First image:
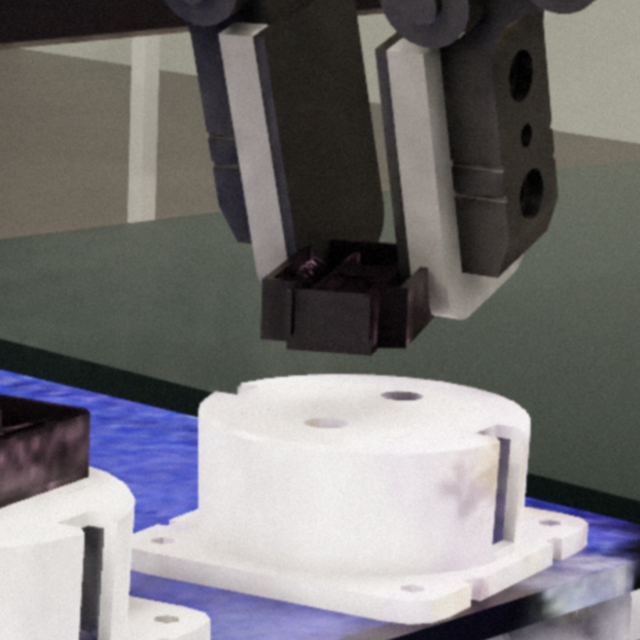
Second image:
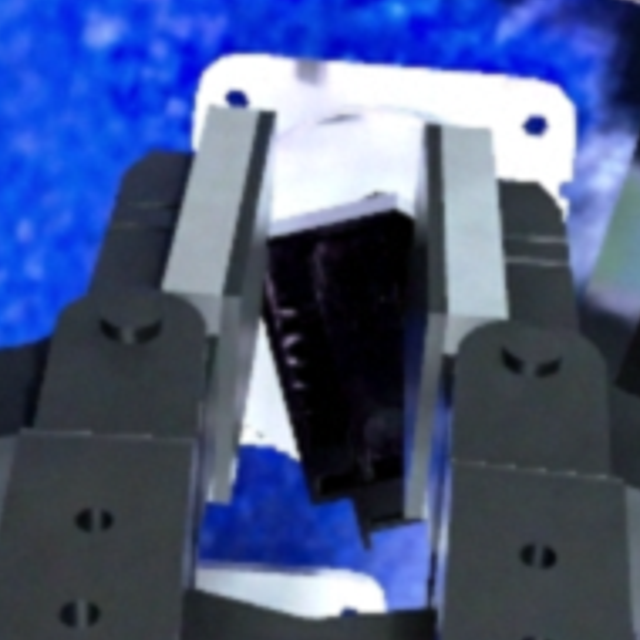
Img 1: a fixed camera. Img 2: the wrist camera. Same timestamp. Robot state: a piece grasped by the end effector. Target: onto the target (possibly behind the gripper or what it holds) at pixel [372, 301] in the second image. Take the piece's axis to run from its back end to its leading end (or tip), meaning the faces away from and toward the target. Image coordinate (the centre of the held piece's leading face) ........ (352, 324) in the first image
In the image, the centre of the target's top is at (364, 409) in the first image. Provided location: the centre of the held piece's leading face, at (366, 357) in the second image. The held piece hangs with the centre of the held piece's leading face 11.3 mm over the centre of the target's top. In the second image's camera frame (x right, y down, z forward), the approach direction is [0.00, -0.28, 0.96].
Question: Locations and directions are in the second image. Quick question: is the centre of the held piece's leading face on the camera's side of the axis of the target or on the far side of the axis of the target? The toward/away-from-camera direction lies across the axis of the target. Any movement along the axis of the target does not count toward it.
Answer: Far side
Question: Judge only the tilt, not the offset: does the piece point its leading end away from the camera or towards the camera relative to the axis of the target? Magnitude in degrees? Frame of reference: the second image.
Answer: 1° towards
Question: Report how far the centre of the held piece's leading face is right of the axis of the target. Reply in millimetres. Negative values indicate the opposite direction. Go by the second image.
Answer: -0.6
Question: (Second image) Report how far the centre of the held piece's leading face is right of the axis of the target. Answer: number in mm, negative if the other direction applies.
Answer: -0.6
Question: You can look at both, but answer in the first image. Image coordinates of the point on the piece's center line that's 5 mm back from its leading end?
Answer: (354, 284)
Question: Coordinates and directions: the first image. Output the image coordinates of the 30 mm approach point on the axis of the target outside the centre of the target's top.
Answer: (373, 171)
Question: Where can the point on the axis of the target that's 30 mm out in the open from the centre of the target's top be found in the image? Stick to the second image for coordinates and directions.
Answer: (371, 382)
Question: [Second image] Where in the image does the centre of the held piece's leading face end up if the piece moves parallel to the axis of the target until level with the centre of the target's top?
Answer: (366, 328)
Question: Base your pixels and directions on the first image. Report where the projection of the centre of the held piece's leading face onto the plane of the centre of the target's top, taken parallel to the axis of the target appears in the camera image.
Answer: (349, 413)
